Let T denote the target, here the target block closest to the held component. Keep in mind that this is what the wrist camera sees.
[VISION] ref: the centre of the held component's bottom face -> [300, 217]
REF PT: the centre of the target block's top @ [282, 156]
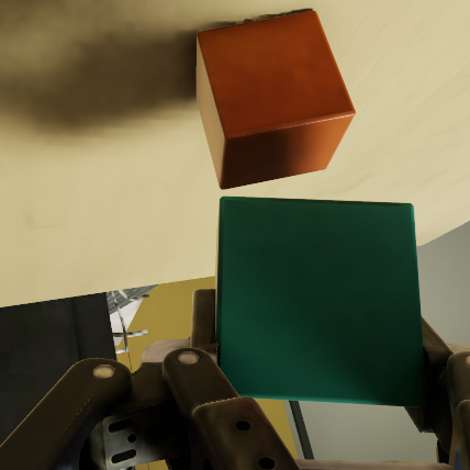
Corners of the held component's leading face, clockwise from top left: [219, 194], [416, 201], [362, 234], [216, 228]
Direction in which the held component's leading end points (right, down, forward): [0.05, -0.97, 0.24]
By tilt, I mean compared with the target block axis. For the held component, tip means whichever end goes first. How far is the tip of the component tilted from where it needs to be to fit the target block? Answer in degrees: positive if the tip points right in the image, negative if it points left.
+16°
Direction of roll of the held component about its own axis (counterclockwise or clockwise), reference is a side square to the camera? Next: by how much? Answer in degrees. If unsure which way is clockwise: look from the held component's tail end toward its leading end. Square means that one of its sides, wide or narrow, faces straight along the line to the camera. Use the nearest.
10° clockwise
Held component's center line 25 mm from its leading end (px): [301, 300]
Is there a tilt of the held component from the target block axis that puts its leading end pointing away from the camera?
No
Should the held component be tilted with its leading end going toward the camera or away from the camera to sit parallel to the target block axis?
Away
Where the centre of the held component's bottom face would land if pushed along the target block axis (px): [281, 156]
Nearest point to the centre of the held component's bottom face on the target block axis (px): [301, 217]
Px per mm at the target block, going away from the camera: 1.2
